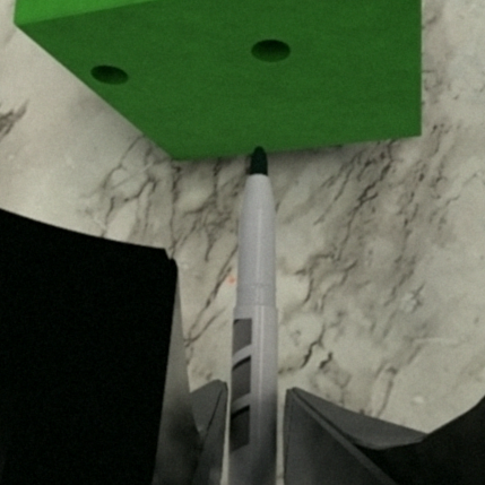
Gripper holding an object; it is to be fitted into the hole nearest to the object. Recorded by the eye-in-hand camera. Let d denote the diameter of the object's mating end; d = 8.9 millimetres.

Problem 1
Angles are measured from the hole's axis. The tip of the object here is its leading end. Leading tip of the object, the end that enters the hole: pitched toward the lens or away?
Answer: Away
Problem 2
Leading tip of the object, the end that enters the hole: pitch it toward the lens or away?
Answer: Toward the lens
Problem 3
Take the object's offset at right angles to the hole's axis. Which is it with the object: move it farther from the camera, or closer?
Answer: Move it closer to the camera, 4.1 mm.
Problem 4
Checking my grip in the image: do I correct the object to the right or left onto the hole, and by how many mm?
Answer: Right, 2.7 mm
